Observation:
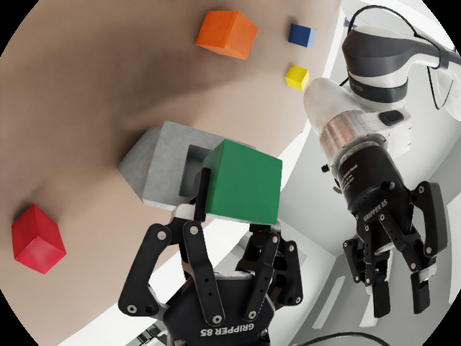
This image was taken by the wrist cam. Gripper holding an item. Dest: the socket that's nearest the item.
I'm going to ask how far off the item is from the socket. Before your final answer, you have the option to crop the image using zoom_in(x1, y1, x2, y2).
zoom_in(140, 90, 320, 270)
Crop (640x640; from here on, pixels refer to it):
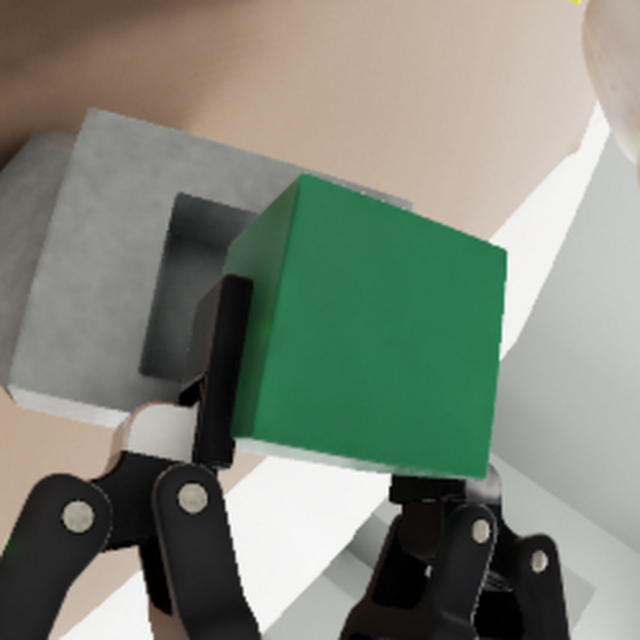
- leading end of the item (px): (299, 361)
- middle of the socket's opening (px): (252, 300)
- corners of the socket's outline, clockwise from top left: (176, 191), (348, 238), (332, 412), (138, 374)
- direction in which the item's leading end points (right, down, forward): [-0.41, 0.21, 0.89]
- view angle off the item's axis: 23°
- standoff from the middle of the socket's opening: 6 mm
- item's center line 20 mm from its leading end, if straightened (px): (331, 341)
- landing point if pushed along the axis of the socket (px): (292, 366)
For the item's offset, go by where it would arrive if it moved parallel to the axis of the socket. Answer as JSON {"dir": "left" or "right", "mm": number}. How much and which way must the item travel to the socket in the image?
{"dir": "left", "mm": 11}
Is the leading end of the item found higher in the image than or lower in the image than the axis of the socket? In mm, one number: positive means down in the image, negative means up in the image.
16
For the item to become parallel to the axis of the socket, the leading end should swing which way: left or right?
right
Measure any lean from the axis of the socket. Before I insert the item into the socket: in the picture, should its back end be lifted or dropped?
Lifted
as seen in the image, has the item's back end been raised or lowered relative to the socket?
it's been lowered.
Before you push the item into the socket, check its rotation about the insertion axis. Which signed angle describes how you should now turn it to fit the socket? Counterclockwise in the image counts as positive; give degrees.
+2°
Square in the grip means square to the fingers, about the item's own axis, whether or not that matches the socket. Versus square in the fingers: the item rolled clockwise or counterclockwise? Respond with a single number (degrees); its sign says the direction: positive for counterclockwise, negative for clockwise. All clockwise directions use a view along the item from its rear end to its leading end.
-1
